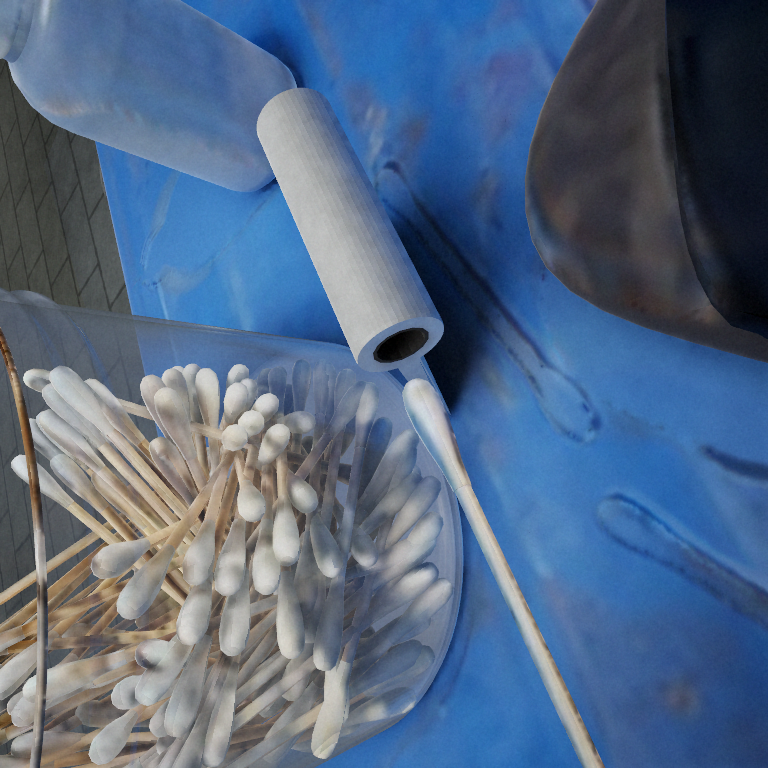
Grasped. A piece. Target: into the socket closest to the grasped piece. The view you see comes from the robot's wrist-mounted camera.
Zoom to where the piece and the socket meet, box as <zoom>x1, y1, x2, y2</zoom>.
<zoom>250, 250, 620, 620</zoom>
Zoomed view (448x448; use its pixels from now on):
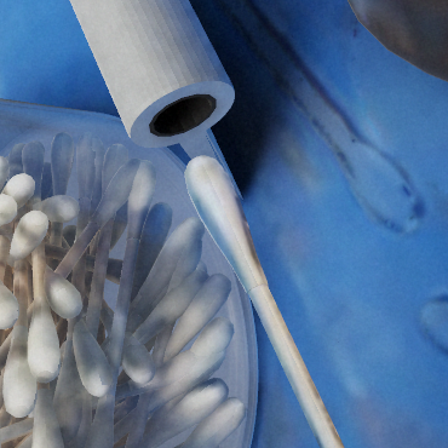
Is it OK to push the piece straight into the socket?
Not yet. Shift the piece 0.0046 m away from the camera. Then push it straight in.
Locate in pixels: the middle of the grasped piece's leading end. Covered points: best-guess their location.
(196, 159)
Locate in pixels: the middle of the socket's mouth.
(183, 116)
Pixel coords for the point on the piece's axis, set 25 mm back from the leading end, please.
(304, 387)
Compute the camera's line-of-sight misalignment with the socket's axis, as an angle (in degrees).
64°
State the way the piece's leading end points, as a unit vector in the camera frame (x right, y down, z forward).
[-0.37, -0.83, 0.41]
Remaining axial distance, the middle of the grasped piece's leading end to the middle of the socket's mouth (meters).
0.0075 m
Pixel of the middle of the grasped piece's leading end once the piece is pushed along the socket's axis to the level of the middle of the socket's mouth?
(169, 101)
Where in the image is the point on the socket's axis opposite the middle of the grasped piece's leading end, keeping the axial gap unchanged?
(209, 171)
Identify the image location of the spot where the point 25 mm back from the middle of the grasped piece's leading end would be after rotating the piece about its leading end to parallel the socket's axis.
(304, 387)
